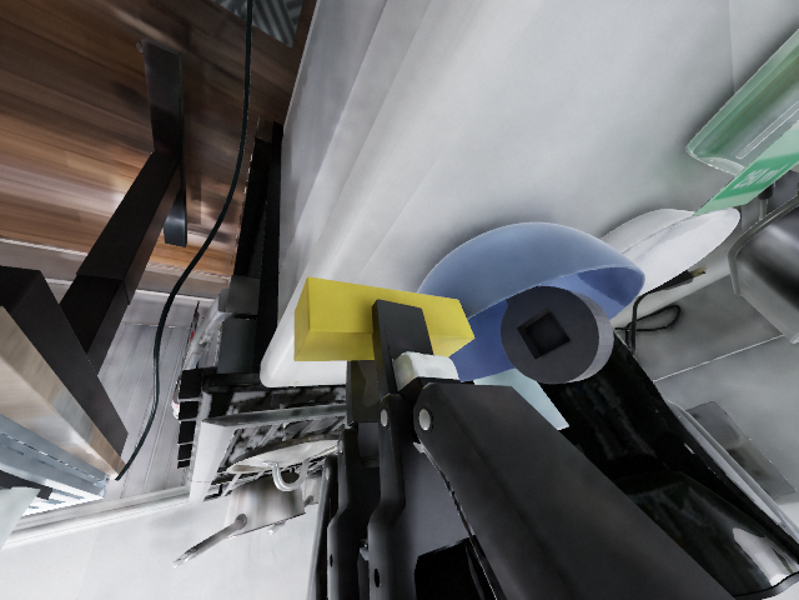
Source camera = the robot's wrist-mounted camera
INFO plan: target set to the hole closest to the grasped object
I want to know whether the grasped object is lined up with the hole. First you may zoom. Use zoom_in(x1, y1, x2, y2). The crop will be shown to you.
zoom_in(220, 170, 620, 570)
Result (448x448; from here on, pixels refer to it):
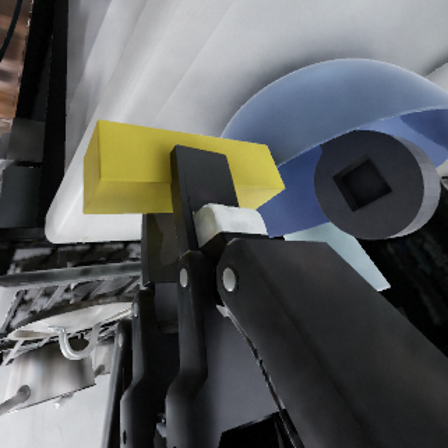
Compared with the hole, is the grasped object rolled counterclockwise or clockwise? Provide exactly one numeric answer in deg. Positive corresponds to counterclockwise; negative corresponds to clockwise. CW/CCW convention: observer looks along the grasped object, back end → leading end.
-1
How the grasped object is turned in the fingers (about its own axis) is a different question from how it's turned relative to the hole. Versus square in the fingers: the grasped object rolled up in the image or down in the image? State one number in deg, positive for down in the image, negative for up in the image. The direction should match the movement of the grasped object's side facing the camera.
2
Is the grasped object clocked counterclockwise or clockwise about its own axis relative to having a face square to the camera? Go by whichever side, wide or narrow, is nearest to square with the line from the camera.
Counterclockwise
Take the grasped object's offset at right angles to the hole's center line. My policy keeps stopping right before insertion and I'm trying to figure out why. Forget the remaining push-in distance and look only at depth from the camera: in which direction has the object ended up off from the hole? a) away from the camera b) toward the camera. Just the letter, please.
a
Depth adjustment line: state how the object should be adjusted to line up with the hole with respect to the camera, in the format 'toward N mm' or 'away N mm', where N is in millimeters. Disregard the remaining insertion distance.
toward 4 mm
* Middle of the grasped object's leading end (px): [259, 179]
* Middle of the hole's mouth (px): [359, 183]
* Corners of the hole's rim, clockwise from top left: [331, 176], [366, 153], [392, 191], [352, 212]
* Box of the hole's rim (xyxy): [331, 153, 392, 212]
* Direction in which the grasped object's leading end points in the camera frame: [0.85, 0.11, 0.52]
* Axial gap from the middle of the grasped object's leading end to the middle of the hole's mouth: 83 mm
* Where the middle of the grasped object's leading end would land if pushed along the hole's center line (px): [353, 183]
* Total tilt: 1°
